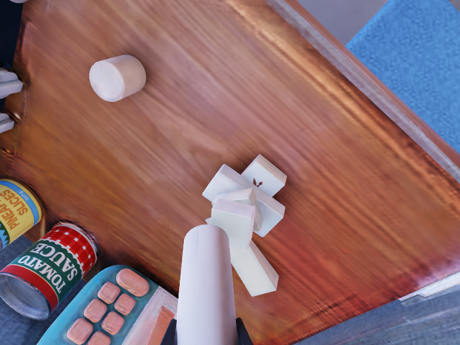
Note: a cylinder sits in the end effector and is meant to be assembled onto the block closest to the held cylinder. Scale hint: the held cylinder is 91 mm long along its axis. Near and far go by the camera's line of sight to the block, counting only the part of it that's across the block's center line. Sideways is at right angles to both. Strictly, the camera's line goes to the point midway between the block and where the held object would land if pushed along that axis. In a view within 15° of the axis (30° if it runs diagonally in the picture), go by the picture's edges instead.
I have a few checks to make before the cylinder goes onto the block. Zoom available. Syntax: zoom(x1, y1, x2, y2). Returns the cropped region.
zoom(80, 115, 310, 345)
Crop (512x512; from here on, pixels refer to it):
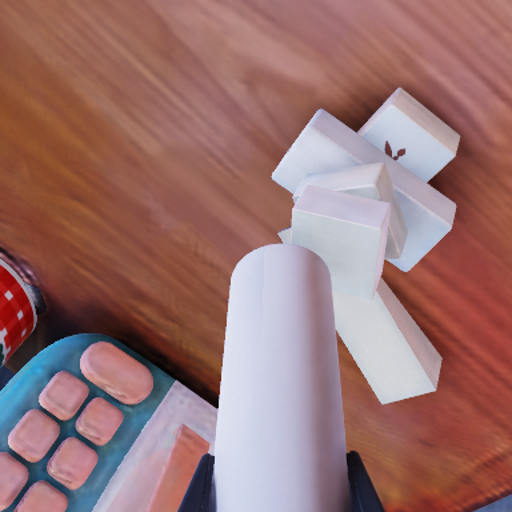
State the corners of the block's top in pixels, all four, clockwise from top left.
[291, 208], [382, 229], [372, 301], [288, 279]
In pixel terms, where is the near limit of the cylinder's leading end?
[296, 243]
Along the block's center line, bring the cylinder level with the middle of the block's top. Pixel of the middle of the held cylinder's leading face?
[299, 247]
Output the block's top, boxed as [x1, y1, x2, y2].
[288, 208, 382, 301]
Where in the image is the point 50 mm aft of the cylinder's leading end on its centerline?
[284, 425]
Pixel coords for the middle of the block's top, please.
[333, 255]
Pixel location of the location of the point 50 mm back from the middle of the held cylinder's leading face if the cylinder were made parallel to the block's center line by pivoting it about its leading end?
[210, 417]
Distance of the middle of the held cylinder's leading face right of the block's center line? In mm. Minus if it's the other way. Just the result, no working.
-11.0
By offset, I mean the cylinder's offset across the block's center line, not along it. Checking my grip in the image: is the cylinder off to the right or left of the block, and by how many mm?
Left, 11.0 mm
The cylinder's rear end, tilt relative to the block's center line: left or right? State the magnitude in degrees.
right, 20°
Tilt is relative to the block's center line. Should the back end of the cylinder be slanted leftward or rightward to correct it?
It should be slanted leftward.
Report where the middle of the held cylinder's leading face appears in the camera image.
[281, 281]
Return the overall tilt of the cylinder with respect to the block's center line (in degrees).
21°
